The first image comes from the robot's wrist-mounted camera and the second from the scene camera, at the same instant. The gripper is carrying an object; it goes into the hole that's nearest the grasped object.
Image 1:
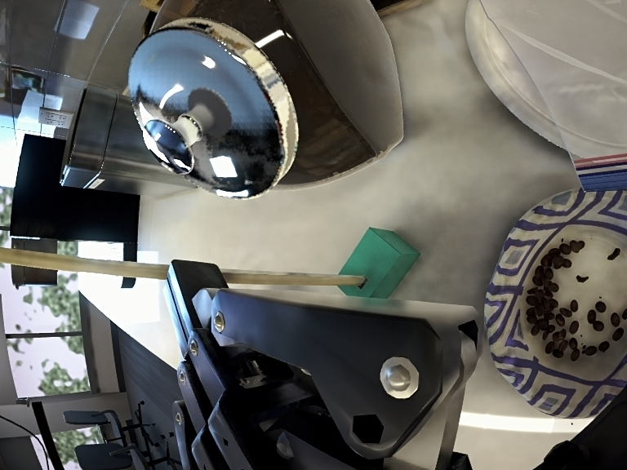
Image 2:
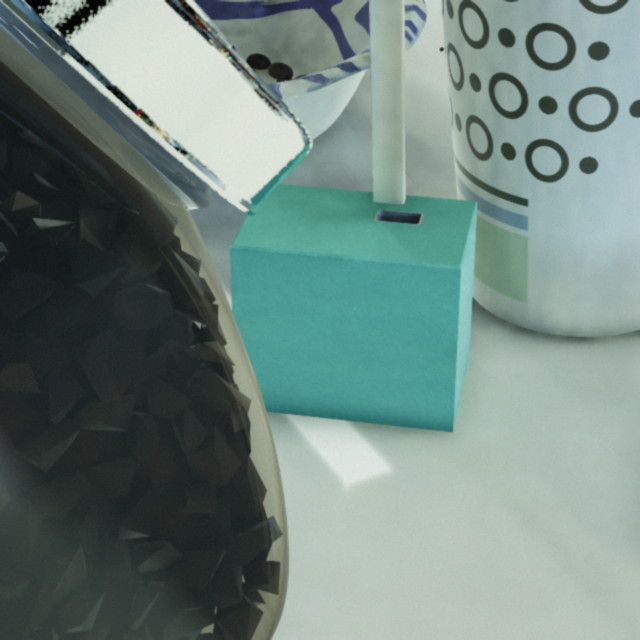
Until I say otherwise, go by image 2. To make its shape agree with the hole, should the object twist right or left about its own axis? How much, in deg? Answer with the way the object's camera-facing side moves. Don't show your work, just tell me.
1° left
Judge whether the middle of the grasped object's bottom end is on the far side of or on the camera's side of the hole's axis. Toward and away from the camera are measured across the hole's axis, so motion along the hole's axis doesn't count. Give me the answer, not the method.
Far side
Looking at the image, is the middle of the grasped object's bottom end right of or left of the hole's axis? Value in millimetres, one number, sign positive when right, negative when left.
-2.4
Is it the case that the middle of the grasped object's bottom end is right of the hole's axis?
No
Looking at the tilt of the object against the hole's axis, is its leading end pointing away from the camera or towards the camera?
Away
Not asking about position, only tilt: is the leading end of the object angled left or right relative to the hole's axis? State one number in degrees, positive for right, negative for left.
1
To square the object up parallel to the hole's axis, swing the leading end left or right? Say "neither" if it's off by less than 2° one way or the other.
neither
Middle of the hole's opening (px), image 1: (362, 282)
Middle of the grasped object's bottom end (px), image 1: (361, 280)
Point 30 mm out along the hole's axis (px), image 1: (339, 285)
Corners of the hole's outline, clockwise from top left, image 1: (363, 275), (368, 279), (361, 289), (356, 285)
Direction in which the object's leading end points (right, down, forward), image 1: [0.68, 0.12, 0.72]
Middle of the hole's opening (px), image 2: (399, 217)
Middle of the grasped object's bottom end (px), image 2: (389, 199)
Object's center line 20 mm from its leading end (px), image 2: (388, 125)
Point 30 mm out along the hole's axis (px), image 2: (402, 97)
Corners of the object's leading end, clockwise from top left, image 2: (374, 195), (405, 197), (403, 204), (372, 202)
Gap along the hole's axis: 4.0 mm
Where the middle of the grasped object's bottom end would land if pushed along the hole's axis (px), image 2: (388, 215)
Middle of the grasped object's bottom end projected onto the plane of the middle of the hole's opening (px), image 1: (364, 280)
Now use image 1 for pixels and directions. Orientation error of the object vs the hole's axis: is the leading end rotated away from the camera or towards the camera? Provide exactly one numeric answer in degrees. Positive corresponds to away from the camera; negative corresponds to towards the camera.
-4
